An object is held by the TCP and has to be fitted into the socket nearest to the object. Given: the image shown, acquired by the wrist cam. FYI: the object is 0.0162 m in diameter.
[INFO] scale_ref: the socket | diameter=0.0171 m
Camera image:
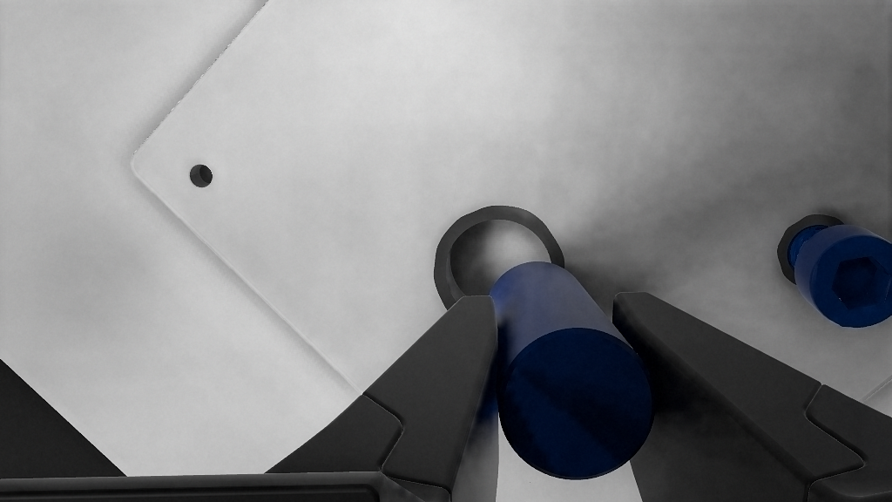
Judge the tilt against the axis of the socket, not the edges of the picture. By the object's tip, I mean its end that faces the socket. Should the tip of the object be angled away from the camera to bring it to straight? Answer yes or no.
no

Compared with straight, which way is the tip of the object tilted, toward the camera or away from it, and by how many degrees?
Away from the camera, 6°

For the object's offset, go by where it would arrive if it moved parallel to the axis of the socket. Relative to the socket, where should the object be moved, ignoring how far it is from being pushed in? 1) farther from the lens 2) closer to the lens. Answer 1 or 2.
2

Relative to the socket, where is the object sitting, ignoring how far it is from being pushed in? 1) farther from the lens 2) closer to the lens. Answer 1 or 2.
1

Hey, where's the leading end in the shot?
x=536, y=311

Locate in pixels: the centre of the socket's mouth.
x=498, y=271

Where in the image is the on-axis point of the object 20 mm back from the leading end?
x=549, y=340

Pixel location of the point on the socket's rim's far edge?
x=493, y=322

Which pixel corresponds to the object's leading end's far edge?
x=531, y=360

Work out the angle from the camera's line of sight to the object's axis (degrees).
12

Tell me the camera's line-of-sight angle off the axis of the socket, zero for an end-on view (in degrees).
14

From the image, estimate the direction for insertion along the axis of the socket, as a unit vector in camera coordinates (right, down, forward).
[0.11, -0.22, 0.97]

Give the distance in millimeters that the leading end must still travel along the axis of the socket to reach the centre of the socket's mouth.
Unclear when looking along the axis: about 0 to 11 mm. A side view would help.

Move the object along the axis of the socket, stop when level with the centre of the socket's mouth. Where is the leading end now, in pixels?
x=536, y=306

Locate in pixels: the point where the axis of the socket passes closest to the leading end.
x=497, y=276

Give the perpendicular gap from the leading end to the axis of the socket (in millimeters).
8
